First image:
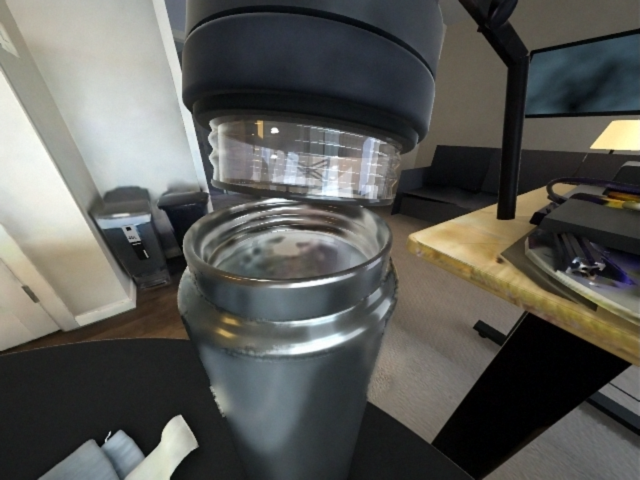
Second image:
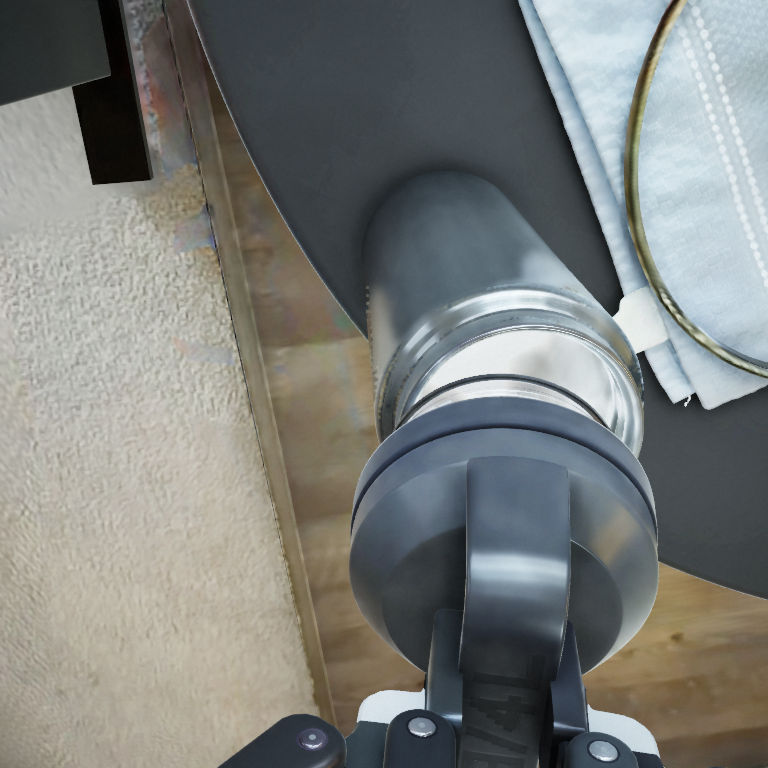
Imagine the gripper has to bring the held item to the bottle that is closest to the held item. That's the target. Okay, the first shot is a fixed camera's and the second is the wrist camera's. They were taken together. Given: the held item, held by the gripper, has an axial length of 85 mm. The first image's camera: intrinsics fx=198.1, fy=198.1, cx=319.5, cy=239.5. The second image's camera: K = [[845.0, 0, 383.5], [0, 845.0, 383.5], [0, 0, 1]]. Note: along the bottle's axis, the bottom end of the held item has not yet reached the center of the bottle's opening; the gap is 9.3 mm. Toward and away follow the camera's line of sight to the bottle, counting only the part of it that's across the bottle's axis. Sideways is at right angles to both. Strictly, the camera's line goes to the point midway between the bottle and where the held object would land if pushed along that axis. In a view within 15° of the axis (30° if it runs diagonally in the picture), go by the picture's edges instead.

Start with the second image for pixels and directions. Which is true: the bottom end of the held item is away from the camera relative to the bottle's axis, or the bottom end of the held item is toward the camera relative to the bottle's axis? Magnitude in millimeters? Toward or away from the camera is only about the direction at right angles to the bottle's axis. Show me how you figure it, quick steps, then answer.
The second image: leading end at (500, 472), bottle at (521, 441)
The first image: leading end at (305, 193), bottle at (294, 221)
Let g be the gap along the axis, d the offset away from the second image's camera, and s the offset to the right in the second image
s ≈ -9.0 mm
In the second image it looks 5.9 mm out along the axis: 0.5 g + 0.86 d + 0.03 s = 5.9
In the first image it looks 11.5 mm out along the axis: 0.92 g + 0.27 d - 0.28 s = 11.5
Solving: g = 9.2 mm, d = 1.8 mm
Final answer: Away, 1.8 mm
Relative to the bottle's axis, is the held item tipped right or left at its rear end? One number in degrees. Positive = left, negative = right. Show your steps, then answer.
Leading end at (500, 472)
50 mm back along its center line: (500, 596)
If it were straight, that would be at (538, 577)
The difference has a component of 42.5 px left
At about 4.22 px/mm, that's 42.5 / 4.22 = 10.1 mm
Its rear end leans asin(10.1 / 50) = 12° that way, so its leading end points right
Final answer: 12
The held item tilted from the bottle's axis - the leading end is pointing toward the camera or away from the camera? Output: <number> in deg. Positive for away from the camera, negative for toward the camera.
-3
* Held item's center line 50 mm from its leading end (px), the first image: (319, 39)
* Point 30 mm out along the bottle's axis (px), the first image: (291, 134)
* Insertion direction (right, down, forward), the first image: [-0.03, 0.88, 0.47]
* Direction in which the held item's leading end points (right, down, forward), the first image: [-0.11, 0.95, 0.29]
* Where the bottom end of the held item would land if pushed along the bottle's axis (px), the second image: (494, 456)
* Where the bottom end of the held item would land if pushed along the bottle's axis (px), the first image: (305, 214)
